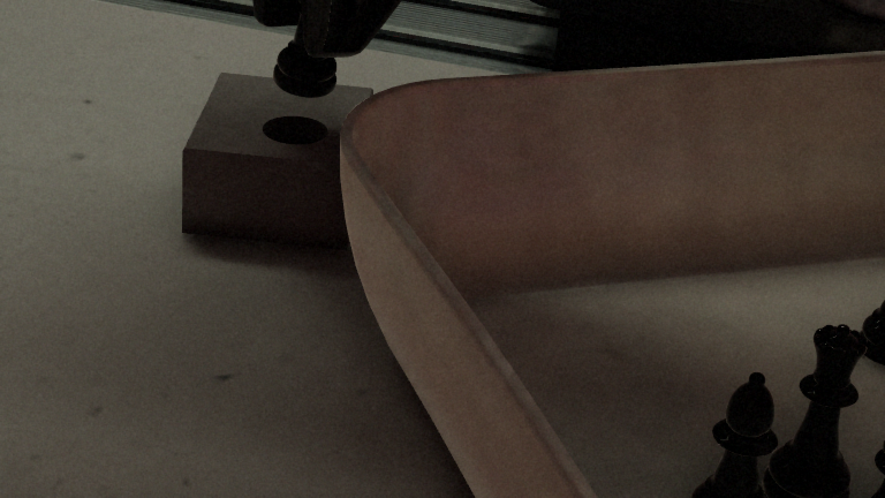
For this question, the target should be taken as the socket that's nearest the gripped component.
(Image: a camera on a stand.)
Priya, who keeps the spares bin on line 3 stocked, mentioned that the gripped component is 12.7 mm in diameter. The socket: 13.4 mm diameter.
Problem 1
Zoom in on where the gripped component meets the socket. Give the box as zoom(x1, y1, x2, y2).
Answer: zoom(230, 50, 380, 200)
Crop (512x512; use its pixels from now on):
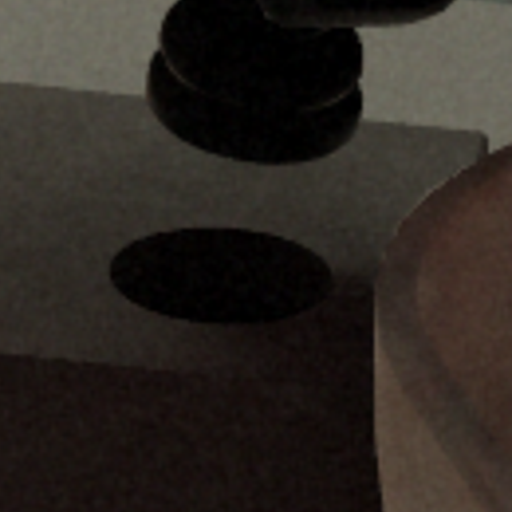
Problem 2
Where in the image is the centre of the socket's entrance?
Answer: (221, 275)
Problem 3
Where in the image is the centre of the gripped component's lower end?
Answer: (251, 113)
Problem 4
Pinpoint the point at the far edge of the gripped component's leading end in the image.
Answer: (254, 61)
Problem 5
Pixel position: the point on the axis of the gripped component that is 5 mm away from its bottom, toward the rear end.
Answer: (263, 39)
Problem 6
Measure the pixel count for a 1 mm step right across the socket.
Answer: 16.9
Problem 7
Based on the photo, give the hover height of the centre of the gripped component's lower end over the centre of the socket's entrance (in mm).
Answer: 10
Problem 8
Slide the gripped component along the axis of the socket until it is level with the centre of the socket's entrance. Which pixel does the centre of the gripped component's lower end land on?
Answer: (244, 265)
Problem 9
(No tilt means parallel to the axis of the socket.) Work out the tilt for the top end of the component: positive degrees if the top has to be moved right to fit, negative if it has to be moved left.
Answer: -5.7°
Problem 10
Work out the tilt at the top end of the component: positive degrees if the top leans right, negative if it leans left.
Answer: +5.7°
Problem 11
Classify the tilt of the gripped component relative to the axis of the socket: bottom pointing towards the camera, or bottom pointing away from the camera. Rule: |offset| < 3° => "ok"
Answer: away
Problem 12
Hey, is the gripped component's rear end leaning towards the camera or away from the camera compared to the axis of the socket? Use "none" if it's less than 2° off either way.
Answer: towards
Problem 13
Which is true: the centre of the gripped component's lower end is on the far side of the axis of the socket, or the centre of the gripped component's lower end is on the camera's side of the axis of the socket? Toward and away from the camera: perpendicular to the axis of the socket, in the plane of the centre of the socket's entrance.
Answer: far side
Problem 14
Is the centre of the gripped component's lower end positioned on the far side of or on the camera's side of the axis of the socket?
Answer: far side
